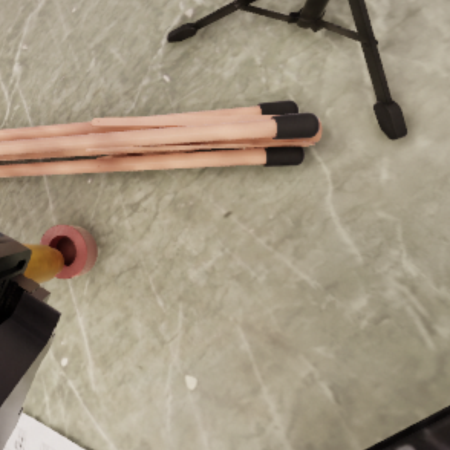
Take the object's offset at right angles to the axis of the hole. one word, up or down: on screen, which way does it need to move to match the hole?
up
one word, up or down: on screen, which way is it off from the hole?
down
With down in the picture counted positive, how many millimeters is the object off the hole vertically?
8.2 mm
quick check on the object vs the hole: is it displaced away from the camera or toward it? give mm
away from the camera, 10.0 mm
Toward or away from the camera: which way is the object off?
Away from the camera
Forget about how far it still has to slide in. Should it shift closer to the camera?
Yes
